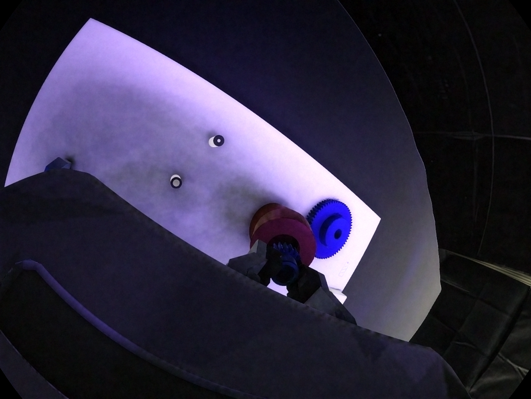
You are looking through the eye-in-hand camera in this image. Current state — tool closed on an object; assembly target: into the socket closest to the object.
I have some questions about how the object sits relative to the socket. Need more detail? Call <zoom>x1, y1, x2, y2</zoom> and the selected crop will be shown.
<zoom>220, 200, 320, 300</zoom>
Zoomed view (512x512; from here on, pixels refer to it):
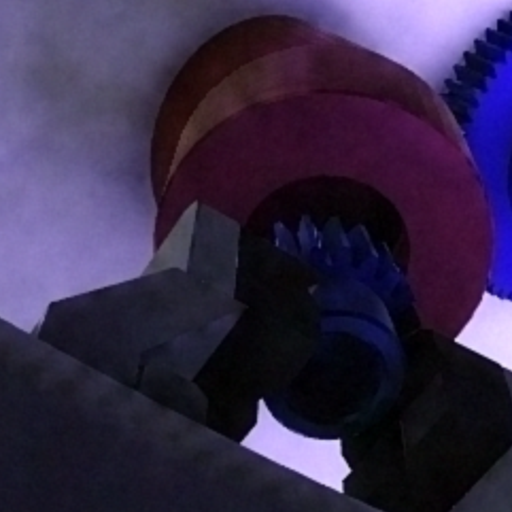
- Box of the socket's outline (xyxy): [239, 175, 410, 328]
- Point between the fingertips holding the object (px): (329, 333)
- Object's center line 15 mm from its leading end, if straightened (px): (314, 364)
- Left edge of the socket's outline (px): (238, 257)
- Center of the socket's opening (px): (324, 254)
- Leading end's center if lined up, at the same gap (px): (327, 324)
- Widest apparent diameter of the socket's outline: 172 px
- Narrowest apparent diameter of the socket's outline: 153 px
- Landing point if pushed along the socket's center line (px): (311, 232)
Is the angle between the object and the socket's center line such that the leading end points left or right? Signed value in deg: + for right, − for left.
-6
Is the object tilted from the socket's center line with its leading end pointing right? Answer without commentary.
No
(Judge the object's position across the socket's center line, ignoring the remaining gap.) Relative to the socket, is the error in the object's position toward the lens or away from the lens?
Toward the lens
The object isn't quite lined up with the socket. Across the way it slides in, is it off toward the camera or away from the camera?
toward
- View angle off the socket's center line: 26°
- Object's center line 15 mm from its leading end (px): (327, 355)
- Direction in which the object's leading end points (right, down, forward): [-0.04, -0.14, 0.99]
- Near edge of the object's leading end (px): (309, 214)
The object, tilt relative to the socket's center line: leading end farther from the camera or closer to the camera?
Farther
